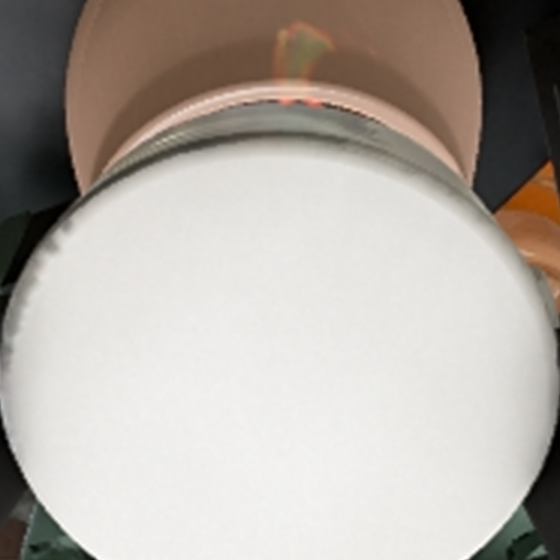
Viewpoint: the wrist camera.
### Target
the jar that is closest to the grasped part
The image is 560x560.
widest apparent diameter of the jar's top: 396 px
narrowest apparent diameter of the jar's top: 313 px
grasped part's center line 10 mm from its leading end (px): (279, 382)
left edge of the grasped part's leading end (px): (50, 346)
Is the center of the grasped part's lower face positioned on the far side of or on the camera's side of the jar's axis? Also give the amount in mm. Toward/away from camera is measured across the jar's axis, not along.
3.0 mm to the far side
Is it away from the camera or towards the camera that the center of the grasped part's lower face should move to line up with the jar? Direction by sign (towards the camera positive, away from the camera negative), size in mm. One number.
3.0
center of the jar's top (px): (281, 265)
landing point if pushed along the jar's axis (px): (278, 284)
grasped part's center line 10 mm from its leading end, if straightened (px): (284, 401)
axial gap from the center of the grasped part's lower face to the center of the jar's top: 10.6 mm
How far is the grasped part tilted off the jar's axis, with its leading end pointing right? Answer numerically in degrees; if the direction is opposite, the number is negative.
3
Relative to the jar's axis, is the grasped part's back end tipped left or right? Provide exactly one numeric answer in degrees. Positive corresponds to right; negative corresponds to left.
-3
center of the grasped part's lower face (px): (281, 340)
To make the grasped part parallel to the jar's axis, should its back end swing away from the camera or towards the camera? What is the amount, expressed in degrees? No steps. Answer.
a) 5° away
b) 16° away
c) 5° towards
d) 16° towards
b
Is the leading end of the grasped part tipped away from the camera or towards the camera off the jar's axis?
away
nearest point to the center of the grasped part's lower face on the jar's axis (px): (284, 321)
